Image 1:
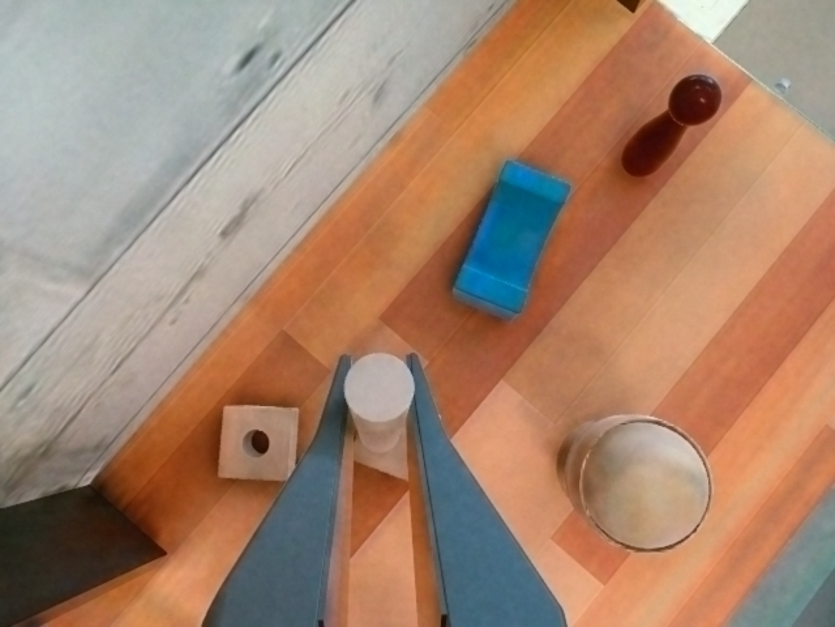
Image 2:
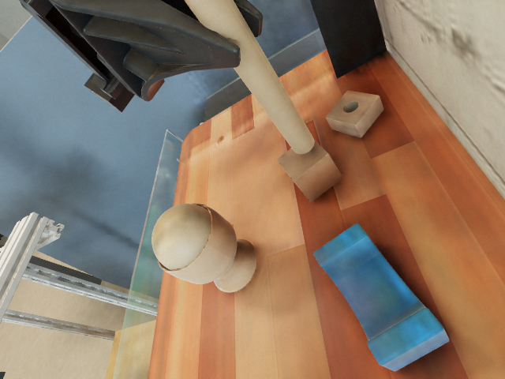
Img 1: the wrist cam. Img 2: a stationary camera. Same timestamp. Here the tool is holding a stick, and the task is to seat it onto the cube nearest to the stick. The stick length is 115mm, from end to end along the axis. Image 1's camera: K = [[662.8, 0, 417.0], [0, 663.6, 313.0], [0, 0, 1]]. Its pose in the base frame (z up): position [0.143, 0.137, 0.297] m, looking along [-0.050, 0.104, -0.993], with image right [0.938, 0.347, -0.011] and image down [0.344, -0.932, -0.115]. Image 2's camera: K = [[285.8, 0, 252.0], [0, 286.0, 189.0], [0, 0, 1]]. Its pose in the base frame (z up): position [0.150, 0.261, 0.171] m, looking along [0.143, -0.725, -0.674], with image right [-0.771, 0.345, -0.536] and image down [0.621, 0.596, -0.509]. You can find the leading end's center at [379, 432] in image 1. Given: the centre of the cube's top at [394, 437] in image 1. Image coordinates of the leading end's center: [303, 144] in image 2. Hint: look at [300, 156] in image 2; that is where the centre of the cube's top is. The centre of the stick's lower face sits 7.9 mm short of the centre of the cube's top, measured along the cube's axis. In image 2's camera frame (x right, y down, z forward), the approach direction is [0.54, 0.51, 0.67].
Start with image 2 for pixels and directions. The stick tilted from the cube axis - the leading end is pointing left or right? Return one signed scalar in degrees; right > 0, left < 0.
-1.3

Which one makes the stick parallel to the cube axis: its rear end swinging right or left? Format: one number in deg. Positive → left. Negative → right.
1.3

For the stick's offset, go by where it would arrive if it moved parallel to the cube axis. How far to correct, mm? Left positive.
6.0 mm

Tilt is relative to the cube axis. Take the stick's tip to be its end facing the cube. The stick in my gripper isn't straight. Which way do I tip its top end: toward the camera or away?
Away from the camera.
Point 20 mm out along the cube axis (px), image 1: [392, 441]
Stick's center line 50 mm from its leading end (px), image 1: [377, 416]
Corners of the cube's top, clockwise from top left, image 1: [372, 390], [441, 416], [417, 485], [347, 458]
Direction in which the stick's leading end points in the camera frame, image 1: [-0.04, 0.27, 0.96]
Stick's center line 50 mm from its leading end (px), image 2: [273, 95]
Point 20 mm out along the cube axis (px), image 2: [287, 138]
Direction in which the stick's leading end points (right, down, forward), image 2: [0.47, 0.40, 0.79]
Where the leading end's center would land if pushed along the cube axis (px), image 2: [308, 151]
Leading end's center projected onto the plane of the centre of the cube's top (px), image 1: [381, 431]

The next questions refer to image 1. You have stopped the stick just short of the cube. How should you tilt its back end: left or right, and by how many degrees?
Left, 3.1°
